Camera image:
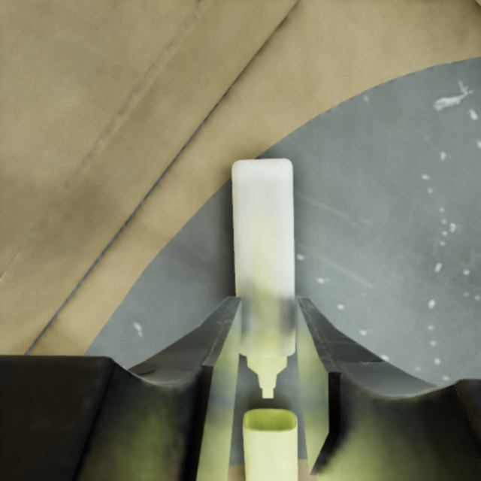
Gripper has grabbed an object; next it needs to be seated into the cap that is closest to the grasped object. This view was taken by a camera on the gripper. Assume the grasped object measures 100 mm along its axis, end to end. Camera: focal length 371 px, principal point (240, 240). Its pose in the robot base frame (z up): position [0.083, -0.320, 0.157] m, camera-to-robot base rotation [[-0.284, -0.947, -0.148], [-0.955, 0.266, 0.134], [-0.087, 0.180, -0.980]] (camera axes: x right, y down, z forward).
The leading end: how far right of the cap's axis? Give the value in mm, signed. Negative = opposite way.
-0.5

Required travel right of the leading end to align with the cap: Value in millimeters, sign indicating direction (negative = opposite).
0.5

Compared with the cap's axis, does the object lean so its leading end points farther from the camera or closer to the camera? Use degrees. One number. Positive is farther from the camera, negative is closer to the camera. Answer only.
1

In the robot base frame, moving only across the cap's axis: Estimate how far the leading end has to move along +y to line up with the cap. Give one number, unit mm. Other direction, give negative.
-0.5

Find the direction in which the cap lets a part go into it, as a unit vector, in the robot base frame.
[-0.97, 0.24, 0.00]
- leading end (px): (267, 397)
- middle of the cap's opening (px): (269, 419)
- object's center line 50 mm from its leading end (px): (265, 286)
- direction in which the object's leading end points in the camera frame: [0.04, 0.98, 0.20]
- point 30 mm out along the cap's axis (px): (267, 356)
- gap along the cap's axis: 11.8 mm
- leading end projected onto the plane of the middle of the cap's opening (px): (268, 422)
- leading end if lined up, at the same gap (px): (268, 395)
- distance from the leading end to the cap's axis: 1.7 mm
